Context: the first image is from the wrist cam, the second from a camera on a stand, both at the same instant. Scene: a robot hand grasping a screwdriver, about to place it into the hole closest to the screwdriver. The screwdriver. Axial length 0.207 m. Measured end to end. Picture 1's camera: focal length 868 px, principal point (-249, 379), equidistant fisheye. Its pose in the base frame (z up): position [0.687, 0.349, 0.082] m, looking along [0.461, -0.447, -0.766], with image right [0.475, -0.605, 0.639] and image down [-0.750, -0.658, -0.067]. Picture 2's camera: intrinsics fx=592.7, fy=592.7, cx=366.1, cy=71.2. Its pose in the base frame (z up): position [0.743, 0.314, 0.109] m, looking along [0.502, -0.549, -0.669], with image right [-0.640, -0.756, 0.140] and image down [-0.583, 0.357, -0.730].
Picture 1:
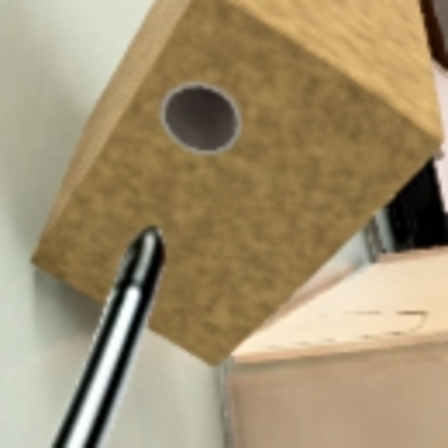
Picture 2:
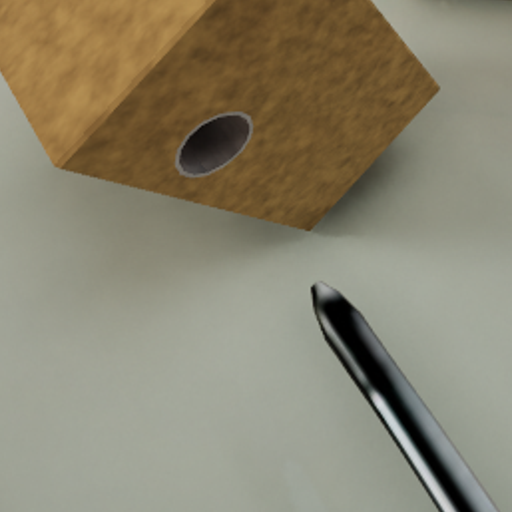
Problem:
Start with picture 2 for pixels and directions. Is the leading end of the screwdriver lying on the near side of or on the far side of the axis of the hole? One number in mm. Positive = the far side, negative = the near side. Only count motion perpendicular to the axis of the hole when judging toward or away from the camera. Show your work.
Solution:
Picture 2: leading end at (315, 284), hole at (215, 144)
Picture 1: leading end at (153, 230), hole at (201, 119)
Let g be the gap along the axis, d the offset away from picture 2's camera, and s the offset to the right in picture 2
s ≈ -1.1 mm
In picture 2 it looks 21.0 mm out along the axis: 0.82 g + 0.57 d = 21.0
In picture 1 it looks -2.7 mm across the axis (right is positive): -0.6 d + 0.8 s = -2.7
Solving: g = 23.5 mm, d = 3.0 mm
=> 3.0
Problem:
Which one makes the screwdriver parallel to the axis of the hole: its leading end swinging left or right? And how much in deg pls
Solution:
Left, 5 degrees
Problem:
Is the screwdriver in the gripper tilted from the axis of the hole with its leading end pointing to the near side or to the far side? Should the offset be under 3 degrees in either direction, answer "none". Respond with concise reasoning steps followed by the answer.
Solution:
If it were straight, the screwdriver would be seen about 71° from end-on
It's seen about 67° from end-on
Its tail end leans 71 - 67 = 4° to the near side, so its leading end points to the far side
=> Far side
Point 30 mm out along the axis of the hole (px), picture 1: (168, 261)
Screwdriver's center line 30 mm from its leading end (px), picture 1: (91, 399)
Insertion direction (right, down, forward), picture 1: [0.47, -0.75, 0.46]
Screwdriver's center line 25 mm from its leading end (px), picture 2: (446, 488)
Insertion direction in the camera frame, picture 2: [-0.64, -0.58, 0.50]
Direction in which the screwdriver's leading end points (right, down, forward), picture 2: [-0.56, -0.59, 0.58]
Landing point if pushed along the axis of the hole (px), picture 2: (217, 158)
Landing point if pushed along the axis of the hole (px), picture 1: (181, 124)
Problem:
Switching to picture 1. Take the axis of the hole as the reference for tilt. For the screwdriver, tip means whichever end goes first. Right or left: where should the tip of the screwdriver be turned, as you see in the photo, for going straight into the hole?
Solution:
left
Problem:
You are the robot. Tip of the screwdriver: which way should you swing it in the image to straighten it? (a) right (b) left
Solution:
b
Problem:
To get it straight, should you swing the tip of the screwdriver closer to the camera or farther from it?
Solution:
closer
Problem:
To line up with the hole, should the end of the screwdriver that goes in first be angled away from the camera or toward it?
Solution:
toward
